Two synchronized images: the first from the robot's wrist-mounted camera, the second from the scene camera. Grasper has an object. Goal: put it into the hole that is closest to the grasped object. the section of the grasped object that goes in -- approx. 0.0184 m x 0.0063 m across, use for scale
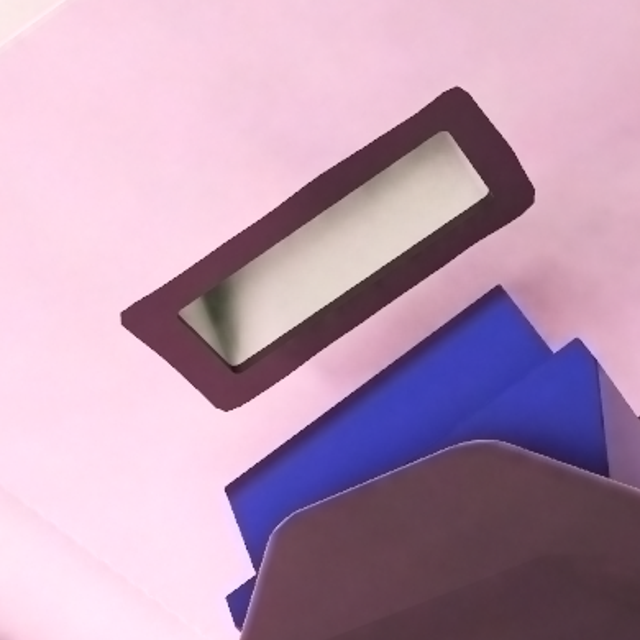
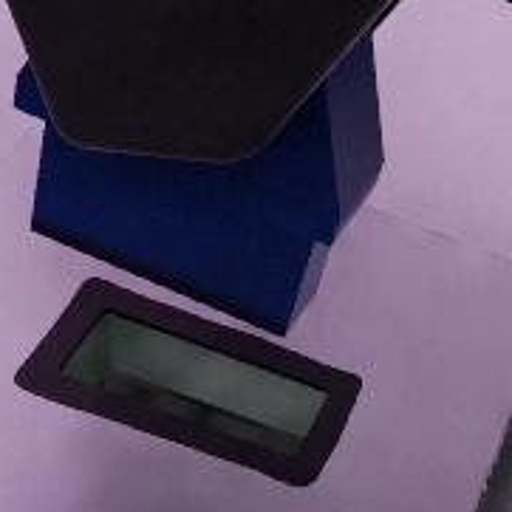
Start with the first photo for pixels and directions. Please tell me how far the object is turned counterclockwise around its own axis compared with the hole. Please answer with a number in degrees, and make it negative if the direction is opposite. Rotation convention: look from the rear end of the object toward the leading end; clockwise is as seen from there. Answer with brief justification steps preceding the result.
Across its leading end, its midline runs from x=256, y=523 to x=528, y=322
Matched to the hole, that would run from x=256, y=523 to x=527, y=321
So it's rolled about 0°
=> 0
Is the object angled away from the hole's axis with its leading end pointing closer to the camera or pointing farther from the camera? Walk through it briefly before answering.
If it were straight, the object would be seen about 50° from end-on
It's seen about 35° from end-on
Its rear end leans 50 - 35 = 15° closer to the camera, so its leading end points farther from the camera
=> Farther
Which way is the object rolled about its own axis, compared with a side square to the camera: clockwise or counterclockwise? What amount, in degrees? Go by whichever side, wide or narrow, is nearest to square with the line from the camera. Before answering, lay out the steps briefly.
Across its leading end, its midline runs from x=256, y=523 to x=528, y=322
Square to the camera, that would run from x=243, y=507 to x=538, y=339
So it's rolled about 8° counterclockwise
=> 8 deg counterclockwise
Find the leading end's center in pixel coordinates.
x=391, y=423
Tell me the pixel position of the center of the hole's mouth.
x=337, y=256
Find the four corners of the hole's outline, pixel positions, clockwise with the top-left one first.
x=171, y=314, x=446, y=125, x=498, y=199, x=236, y=377
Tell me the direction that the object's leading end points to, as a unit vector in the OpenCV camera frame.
[-0.29, -0.43, 0.86]
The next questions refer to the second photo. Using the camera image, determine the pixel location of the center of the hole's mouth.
x=198, y=380
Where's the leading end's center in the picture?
x=179, y=262
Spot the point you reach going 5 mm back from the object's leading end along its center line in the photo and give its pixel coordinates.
x=192, y=207
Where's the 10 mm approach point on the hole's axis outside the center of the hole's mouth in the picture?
x=199, y=303
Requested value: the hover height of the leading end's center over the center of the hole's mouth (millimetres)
13.4
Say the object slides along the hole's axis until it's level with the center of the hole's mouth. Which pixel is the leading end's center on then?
x=179, y=371
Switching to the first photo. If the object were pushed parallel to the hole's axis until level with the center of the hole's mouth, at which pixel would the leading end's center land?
x=313, y=269
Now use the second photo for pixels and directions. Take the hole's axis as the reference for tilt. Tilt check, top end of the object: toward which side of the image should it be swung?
Left
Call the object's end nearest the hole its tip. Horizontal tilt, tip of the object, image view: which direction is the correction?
Right
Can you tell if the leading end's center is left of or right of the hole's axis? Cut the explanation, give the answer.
Left
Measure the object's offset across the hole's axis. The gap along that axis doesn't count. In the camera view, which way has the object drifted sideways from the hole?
To the left
